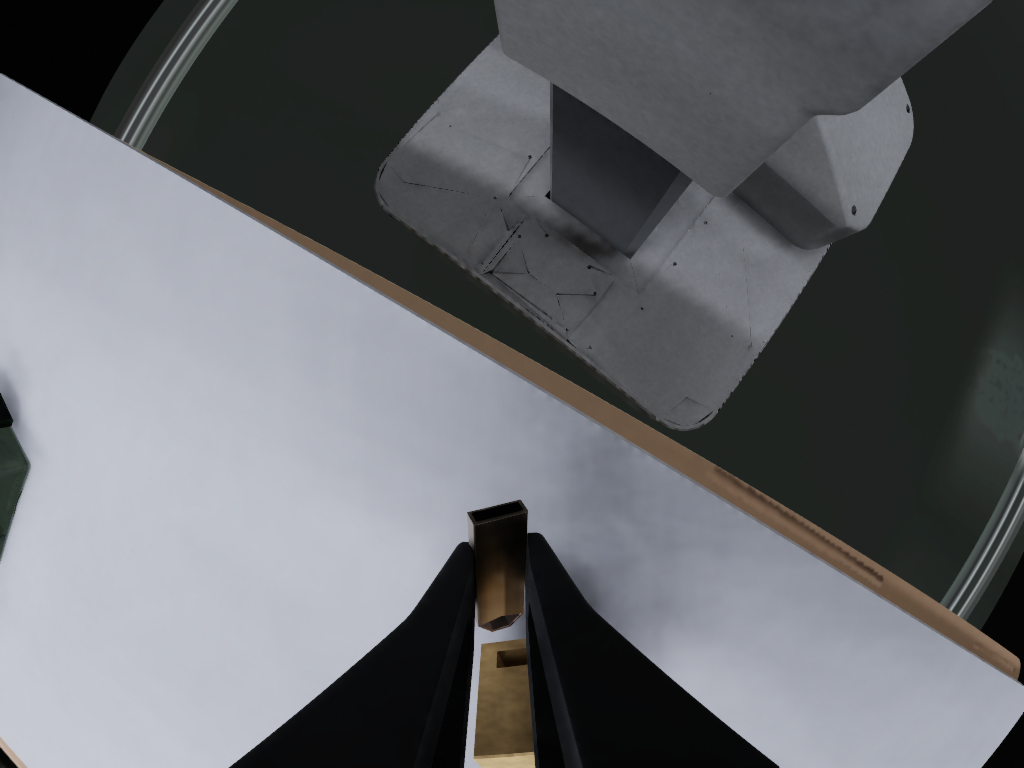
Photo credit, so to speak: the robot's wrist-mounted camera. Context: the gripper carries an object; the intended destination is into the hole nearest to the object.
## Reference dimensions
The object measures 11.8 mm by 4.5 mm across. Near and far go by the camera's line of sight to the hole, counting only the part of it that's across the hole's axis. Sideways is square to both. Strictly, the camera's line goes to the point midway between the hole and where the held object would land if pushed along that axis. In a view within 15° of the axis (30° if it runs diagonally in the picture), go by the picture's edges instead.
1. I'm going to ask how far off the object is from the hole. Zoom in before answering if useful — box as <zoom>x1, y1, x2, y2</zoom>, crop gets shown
<zoom>310, 498, 580, 768</zoom>
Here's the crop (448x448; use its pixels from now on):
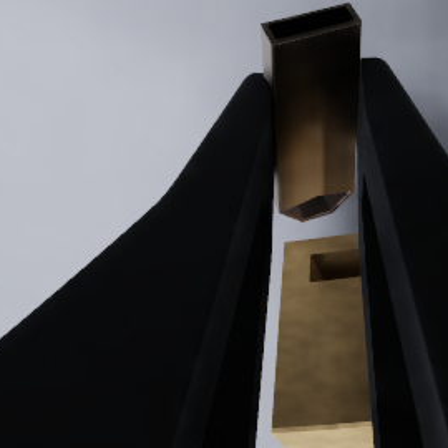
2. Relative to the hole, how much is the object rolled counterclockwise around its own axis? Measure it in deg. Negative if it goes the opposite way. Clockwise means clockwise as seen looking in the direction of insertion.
23
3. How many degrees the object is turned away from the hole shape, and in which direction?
23° counterclockwise
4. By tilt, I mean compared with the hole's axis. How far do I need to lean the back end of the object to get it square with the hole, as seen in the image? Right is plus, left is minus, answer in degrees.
-15°
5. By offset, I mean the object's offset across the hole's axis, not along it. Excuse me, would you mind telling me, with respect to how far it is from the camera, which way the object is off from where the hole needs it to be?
Too near the camera
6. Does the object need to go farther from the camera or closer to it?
Farther from the camera, by 3.4 mm.
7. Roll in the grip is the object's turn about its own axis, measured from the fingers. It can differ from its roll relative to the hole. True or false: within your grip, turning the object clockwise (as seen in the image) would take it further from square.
False
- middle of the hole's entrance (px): [347, 263]
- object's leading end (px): [312, 207]
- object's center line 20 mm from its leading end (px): [311, 119]
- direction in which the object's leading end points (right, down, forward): [-0.01, 0.90, 0.44]
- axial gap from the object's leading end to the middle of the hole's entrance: 22.1 mm
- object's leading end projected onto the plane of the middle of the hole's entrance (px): [348, 280]
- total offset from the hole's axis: 3.5 mm
